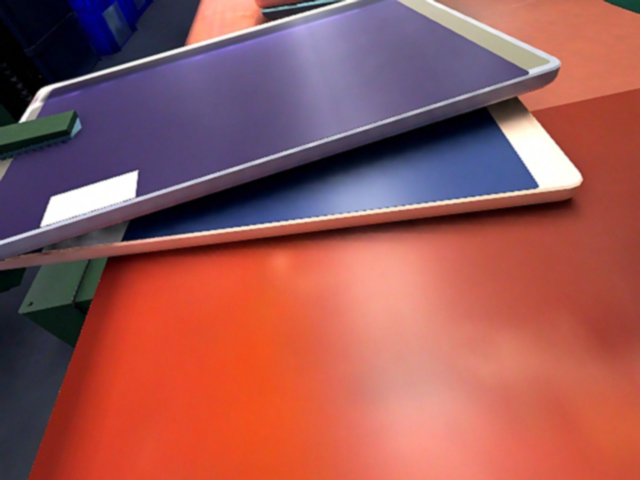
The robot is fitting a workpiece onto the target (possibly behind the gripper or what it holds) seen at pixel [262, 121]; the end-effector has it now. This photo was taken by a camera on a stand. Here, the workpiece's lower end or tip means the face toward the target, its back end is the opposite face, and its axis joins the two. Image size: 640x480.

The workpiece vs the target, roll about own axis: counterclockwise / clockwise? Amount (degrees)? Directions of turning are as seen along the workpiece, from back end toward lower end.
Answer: counterclockwise, 15°

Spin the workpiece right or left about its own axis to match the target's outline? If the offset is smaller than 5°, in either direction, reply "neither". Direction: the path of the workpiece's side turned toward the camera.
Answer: left

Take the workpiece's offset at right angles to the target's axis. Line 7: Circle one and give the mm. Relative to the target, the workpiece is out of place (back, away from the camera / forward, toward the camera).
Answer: Back, away from the camera, 18.0 mm

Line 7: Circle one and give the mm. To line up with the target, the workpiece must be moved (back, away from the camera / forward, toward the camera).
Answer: Forward, toward the camera, 18.0 mm

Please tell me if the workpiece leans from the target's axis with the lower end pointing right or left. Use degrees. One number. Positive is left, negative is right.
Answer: 0

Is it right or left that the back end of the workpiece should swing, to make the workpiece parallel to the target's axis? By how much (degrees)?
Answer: 0°

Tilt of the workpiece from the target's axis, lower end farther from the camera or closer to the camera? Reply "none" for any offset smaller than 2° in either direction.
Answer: none

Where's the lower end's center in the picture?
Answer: (248, 96)

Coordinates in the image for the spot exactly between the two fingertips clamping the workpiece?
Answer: (83, 138)

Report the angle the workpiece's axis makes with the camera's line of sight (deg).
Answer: 67°

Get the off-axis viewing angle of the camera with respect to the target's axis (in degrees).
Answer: 62°

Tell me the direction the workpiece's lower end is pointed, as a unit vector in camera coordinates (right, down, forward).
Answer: [0.16, 0.66, 0.74]

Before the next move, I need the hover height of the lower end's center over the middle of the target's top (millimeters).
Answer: 9.5 mm

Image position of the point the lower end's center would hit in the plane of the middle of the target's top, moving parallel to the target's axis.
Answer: (252, 109)
